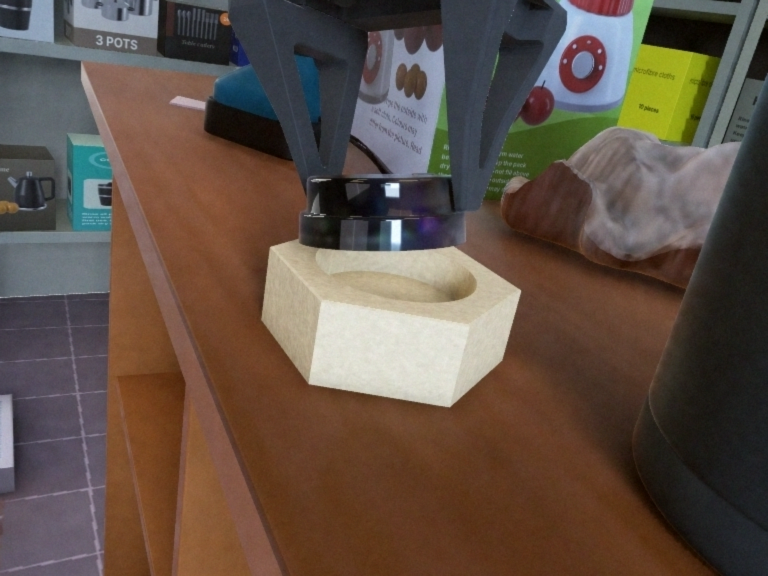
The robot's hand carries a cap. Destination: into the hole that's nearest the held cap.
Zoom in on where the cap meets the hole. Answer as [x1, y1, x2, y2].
[220, 110, 570, 460]
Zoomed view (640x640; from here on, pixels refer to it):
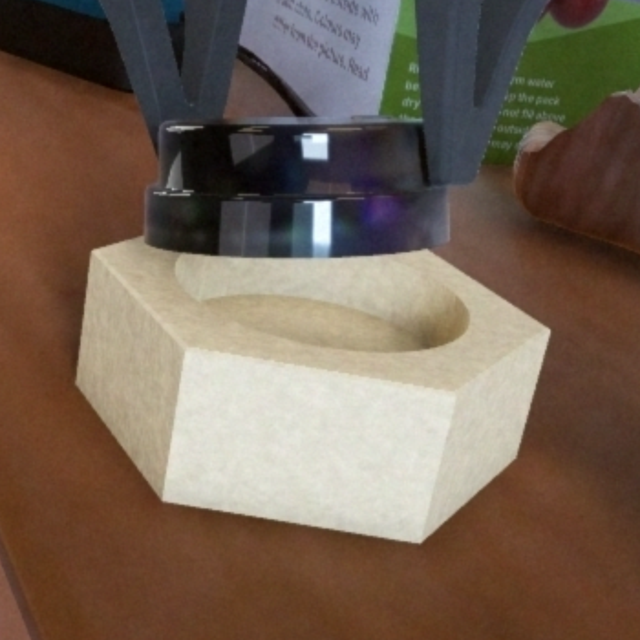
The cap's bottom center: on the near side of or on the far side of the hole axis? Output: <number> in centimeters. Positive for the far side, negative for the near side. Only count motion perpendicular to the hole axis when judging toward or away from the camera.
-0.77
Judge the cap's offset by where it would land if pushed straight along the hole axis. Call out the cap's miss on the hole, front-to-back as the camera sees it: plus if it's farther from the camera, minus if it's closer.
-7.7 mm
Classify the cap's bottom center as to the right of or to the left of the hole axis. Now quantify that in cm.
left, 0.74 cm
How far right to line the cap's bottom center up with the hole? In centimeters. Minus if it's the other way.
0.74
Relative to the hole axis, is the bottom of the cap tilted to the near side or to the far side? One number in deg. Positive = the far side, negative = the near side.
-10.6
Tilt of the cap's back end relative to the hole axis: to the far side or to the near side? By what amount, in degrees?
far side, 10.6°
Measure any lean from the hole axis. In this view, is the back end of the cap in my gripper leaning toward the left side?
Yes
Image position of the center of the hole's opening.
(323, 288)
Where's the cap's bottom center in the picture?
(296, 237)
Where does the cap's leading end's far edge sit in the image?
(306, 221)
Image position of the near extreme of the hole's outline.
(314, 345)
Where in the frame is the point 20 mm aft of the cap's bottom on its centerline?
(296, 138)
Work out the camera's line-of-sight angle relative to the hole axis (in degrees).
70.1°
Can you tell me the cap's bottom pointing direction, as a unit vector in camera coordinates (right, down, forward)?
[0.00, 0.98, 0.19]
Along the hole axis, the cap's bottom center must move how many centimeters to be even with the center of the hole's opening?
1.26 cm
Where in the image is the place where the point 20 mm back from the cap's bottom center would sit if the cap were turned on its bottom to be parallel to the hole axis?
(314, 143)
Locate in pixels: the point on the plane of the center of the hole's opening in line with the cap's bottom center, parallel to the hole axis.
(286, 294)
